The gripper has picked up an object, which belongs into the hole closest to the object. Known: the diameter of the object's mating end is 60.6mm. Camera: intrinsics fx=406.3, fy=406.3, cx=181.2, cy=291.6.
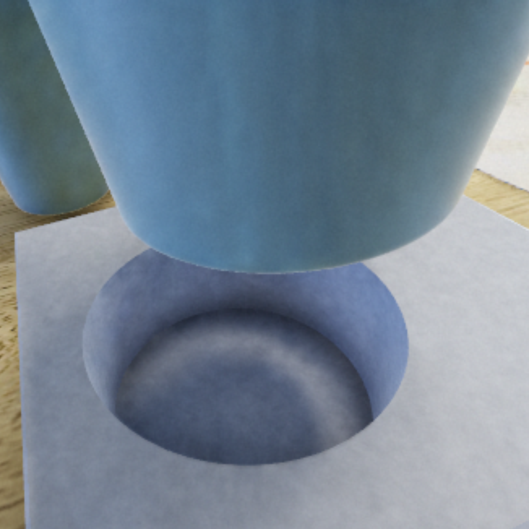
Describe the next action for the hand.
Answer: Tilt the object's back end 3 degrees right and 4 degrees toward the camera, pivoting on its leading end. Move the object 7 mm left and 7 mm toward the camera. Then guide it straight in.

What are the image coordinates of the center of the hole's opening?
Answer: x=236, y=312

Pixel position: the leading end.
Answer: x=275, y=190

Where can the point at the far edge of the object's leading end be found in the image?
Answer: x=272, y=139

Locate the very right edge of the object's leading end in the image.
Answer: x=444, y=177

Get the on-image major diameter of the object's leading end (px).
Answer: 328 px

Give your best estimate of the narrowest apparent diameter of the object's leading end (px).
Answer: 142 px

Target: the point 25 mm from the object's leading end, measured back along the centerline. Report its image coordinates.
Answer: x=274, y=15

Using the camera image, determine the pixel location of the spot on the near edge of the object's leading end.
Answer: x=280, y=281

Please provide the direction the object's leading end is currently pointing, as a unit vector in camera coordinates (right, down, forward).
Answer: [0.15, 0.79, 0.60]

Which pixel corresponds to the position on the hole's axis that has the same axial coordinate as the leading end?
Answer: x=234, y=214

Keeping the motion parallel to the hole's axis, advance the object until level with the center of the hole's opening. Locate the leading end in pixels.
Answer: x=269, y=287

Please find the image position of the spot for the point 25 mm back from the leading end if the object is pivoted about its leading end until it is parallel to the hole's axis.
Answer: x=284, y=16
